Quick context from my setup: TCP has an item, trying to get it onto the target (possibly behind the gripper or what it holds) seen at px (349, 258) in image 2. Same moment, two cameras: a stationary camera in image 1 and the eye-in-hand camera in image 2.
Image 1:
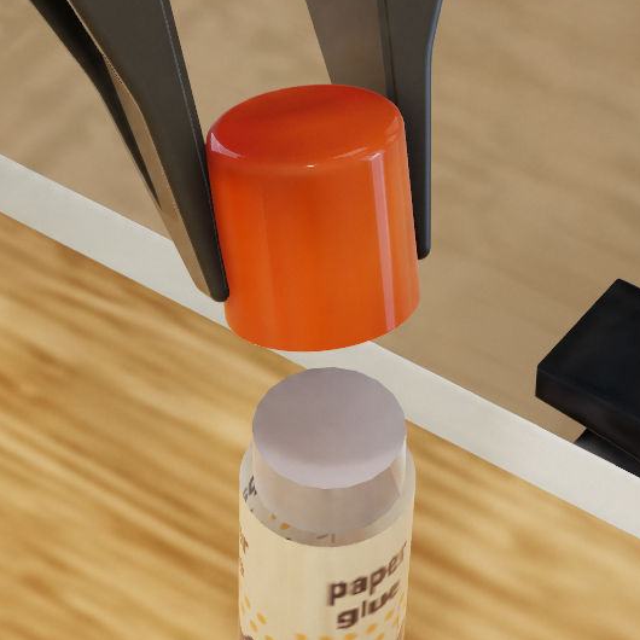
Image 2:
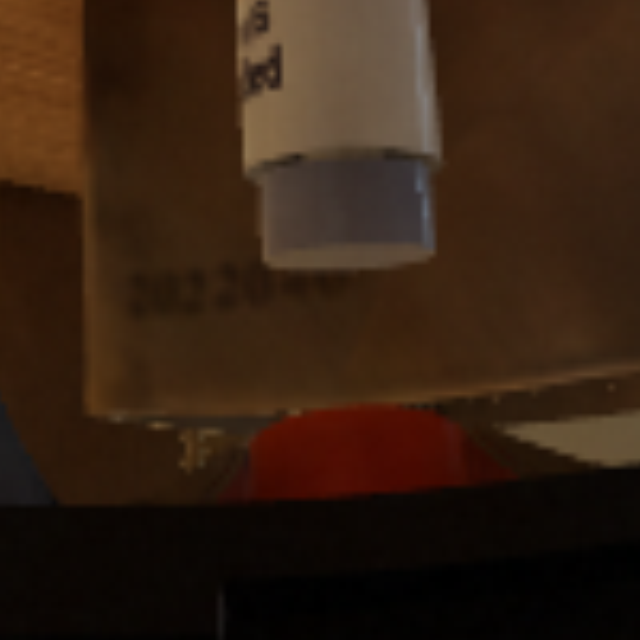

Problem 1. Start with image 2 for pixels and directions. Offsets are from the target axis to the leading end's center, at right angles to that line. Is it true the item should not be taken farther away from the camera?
No
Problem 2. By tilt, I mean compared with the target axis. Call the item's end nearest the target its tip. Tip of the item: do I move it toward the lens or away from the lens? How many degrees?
Toward the lens, 23.3°
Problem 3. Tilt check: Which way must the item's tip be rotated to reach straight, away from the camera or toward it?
The tip must be rotated 23.3° toward the camera.
